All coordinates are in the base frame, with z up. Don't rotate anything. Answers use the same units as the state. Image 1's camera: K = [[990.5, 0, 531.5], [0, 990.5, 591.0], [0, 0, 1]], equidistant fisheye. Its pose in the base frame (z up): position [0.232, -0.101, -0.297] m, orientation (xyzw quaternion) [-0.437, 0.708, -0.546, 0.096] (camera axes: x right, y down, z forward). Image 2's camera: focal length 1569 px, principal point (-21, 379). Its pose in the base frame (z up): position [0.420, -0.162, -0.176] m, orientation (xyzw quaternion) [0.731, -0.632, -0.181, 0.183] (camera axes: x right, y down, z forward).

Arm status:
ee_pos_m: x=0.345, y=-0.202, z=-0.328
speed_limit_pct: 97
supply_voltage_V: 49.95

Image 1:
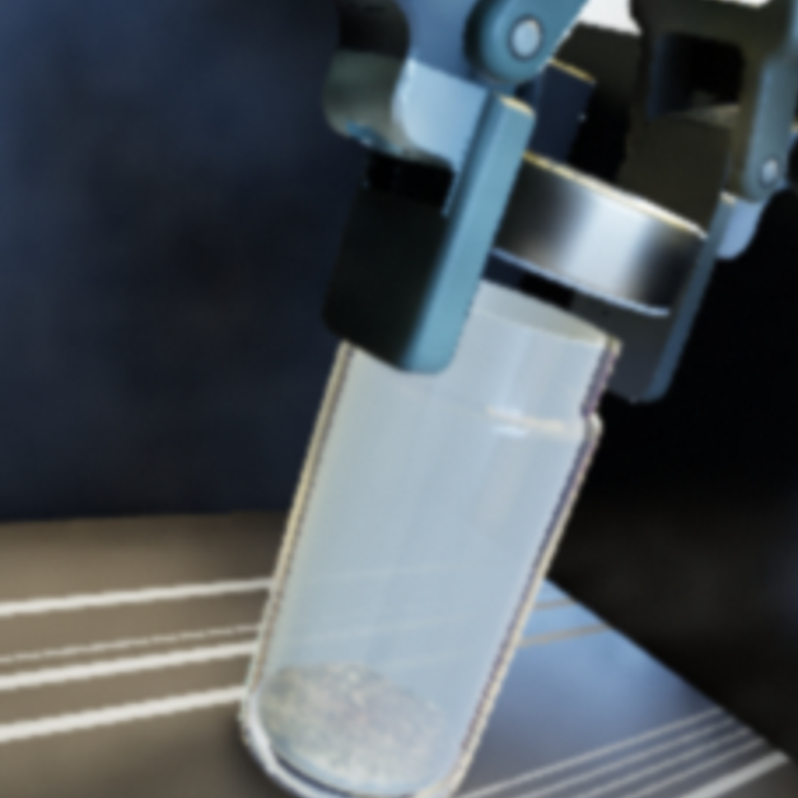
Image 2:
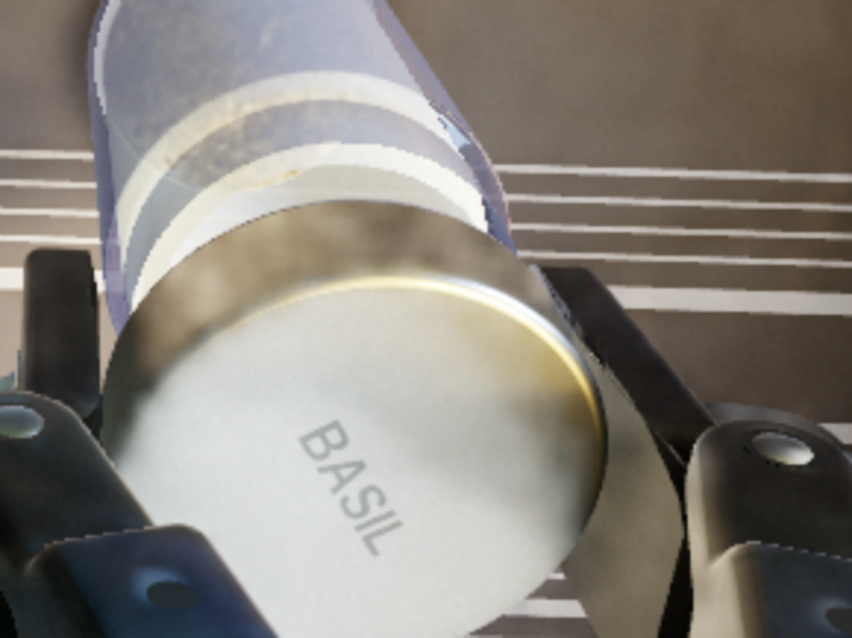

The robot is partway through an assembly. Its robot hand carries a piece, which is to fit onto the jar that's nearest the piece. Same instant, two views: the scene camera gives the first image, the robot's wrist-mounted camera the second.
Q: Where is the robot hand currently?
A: x=0.345, y=-0.202, z=-0.328
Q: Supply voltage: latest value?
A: 49.95 V
